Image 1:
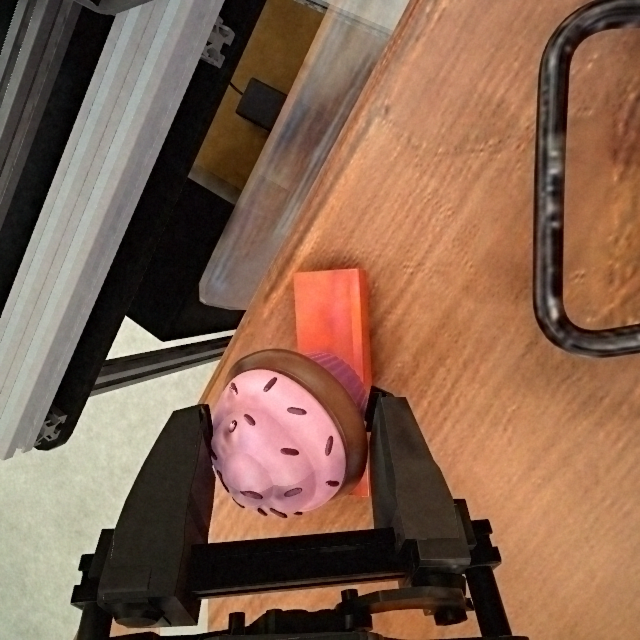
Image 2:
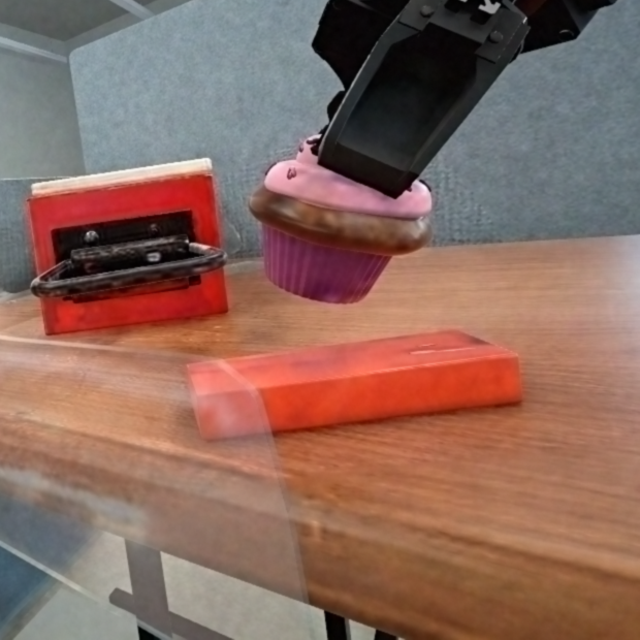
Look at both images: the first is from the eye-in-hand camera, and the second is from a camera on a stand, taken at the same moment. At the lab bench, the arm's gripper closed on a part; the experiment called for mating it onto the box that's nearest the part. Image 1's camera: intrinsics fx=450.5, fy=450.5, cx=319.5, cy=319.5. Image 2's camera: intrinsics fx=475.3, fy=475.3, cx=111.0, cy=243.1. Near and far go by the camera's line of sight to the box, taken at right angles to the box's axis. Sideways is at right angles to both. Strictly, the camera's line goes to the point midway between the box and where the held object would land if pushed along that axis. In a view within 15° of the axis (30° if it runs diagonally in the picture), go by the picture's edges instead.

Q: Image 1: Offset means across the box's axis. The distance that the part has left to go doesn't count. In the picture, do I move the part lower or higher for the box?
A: Move it lower in the picture.

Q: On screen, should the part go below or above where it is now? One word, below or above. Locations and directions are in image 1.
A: below

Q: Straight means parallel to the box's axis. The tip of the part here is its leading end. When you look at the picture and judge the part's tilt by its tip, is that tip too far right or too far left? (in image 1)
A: The tip is too far right.

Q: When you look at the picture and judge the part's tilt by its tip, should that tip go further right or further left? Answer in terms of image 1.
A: The tip should go further left.

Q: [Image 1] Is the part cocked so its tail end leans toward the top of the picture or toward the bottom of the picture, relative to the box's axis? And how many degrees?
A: 15 deg down

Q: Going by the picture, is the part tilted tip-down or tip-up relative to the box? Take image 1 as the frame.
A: tip-up
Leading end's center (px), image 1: (329, 390)
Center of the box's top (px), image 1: (330, 383)
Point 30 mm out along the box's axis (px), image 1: (306, 401)
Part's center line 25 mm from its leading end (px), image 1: (290, 427)
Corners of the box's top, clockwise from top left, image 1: (292, 272), (358, 267), (370, 497), (304, 492)
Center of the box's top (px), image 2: (335, 358)
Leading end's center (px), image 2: (312, 285)
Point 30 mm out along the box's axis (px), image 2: (324, 264)
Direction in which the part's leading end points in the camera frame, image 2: [-0.11, 0.95, 0.31]
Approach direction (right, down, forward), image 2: [0.14, 0.99, 0.07]
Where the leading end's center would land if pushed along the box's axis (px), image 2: (321, 353)
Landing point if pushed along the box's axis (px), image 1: (345, 378)
